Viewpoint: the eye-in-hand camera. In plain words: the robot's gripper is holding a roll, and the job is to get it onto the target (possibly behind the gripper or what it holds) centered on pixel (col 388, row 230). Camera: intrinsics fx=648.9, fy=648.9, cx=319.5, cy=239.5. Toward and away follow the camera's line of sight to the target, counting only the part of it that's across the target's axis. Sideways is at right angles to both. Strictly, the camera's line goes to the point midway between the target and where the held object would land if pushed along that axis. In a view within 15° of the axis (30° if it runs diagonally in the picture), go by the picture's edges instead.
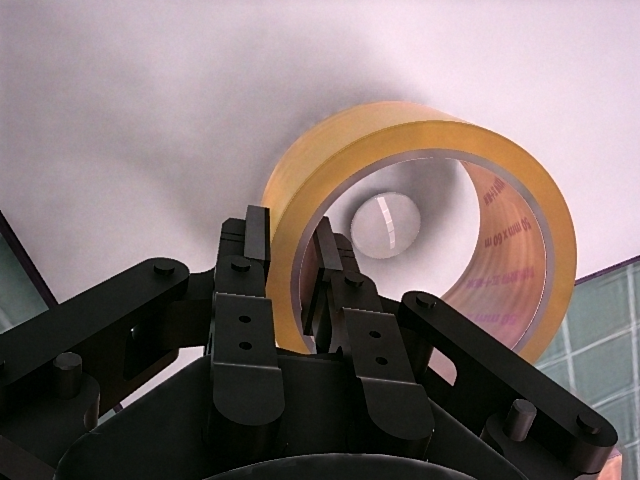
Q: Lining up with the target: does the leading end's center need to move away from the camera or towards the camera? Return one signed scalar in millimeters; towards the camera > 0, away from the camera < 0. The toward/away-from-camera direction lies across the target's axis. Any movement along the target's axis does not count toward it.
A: -9
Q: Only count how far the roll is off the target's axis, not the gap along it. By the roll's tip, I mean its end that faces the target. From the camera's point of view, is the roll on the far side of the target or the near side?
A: The near side
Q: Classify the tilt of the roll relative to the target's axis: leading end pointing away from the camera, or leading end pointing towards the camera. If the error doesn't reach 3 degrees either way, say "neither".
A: away
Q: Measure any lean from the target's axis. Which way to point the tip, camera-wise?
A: Toward the camera.
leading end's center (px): (384, 228)
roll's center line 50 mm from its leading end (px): (419, 275)
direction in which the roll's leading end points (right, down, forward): [-0.12, -0.30, 0.95]
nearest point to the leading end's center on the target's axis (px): (398, 243)
